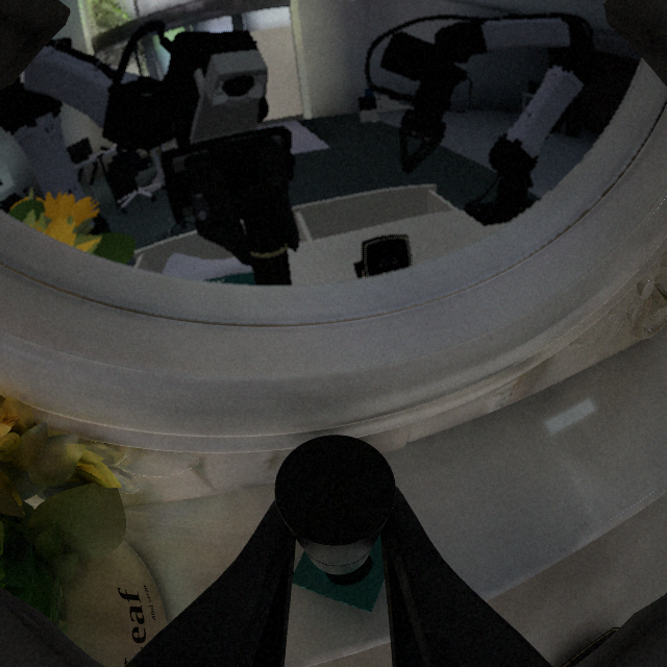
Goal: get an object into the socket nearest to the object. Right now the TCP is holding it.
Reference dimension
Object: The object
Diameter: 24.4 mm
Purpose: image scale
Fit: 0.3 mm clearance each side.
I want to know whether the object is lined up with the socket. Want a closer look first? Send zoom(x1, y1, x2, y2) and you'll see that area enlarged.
zoom(260, 450, 430, 620)
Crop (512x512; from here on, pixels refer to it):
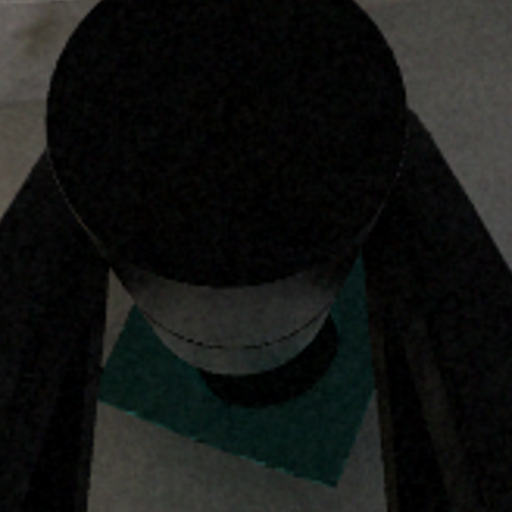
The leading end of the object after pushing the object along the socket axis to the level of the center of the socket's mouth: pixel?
(247, 307)
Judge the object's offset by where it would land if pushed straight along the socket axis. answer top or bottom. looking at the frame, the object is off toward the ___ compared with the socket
top
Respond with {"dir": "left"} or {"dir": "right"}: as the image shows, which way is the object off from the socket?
{"dir": "left"}
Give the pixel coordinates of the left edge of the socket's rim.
(170, 327)
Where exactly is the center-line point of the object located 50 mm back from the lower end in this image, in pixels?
(231, 197)
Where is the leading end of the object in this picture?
(237, 287)
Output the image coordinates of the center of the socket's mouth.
(255, 327)
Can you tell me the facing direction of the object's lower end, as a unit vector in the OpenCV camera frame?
[0.02, 0.71, 0.70]
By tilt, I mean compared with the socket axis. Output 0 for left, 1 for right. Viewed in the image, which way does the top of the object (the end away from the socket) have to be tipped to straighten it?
0
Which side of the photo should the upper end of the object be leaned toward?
The left.
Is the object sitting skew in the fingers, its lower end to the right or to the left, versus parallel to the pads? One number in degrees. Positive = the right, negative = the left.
0.1
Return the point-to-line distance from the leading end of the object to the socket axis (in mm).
3.4 mm
